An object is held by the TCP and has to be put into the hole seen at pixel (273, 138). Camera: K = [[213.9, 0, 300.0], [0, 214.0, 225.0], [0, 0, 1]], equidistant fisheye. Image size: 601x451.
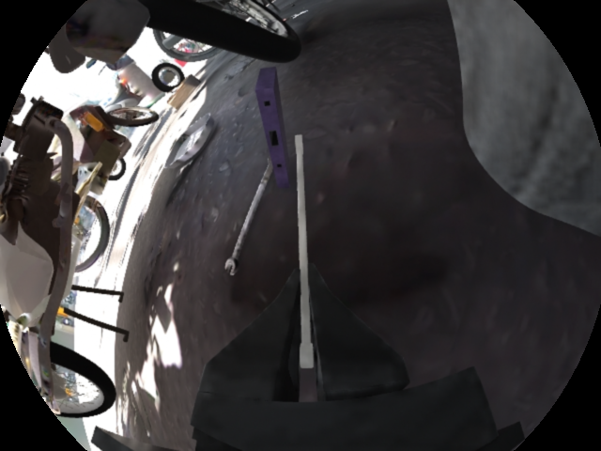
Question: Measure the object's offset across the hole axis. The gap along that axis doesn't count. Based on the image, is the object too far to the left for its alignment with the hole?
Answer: No
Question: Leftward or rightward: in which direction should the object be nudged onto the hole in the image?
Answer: Leftward
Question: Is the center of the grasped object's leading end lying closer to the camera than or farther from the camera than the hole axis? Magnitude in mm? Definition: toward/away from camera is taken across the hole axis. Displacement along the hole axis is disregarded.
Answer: 4.6 mm closer
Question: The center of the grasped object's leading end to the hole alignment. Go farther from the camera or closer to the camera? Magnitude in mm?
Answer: 4.6 mm farther
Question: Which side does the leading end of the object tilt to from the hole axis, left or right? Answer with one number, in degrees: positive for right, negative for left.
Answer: +1
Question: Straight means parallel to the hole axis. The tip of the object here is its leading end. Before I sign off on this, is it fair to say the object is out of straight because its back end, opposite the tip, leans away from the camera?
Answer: No
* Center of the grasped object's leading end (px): [299, 138]
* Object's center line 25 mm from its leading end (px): [299, 160]
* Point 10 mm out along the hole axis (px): [273, 146]
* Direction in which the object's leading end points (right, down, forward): [-0.03, -0.89, 0.46]
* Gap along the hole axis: 5.9 mm
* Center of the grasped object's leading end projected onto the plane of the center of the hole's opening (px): [298, 133]
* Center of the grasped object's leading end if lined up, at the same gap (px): [273, 143]
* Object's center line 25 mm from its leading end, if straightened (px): [300, 161]
